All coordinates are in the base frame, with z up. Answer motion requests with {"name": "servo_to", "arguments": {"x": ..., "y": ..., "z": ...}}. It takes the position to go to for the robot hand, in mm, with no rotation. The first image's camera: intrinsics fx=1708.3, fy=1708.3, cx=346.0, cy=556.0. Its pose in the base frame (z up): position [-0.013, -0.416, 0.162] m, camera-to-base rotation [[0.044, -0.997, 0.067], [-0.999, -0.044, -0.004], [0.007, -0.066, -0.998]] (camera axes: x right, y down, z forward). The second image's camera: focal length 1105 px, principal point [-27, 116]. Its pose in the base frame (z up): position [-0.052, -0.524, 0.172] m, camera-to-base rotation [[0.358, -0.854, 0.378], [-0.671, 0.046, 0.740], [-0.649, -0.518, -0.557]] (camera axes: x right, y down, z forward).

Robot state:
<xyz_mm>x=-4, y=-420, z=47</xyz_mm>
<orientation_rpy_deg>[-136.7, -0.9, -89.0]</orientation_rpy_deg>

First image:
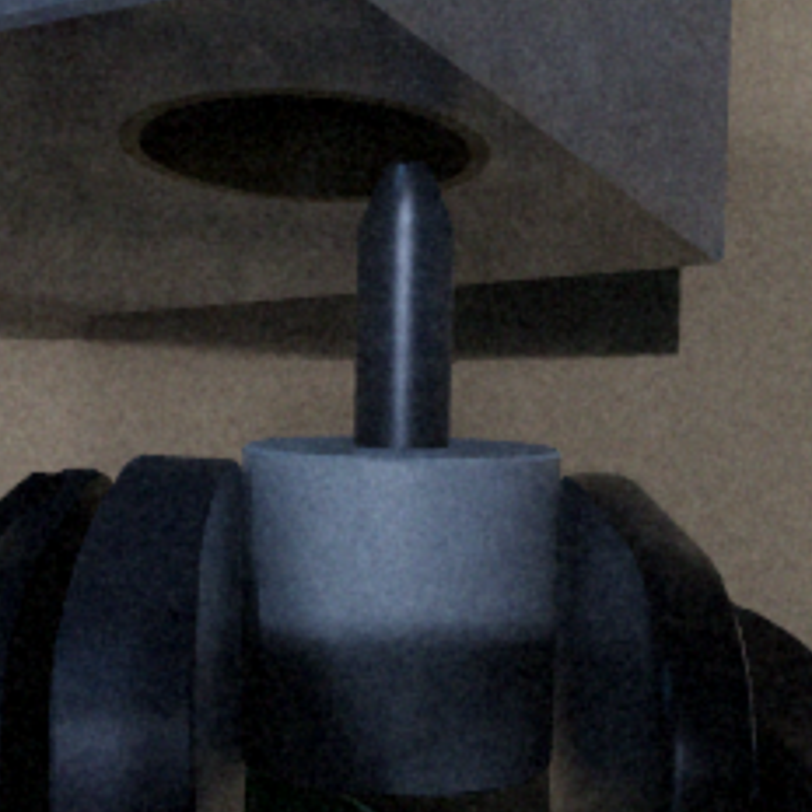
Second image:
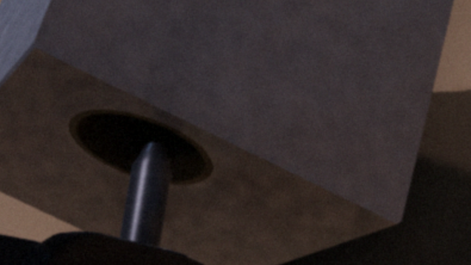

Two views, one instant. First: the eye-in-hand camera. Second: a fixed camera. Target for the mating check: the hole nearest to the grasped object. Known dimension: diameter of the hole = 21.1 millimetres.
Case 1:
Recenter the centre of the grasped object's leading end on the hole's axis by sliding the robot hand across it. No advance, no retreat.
{"name": "servo_to", "arguments": {"x": -4, "y": -414, "z": 43}}
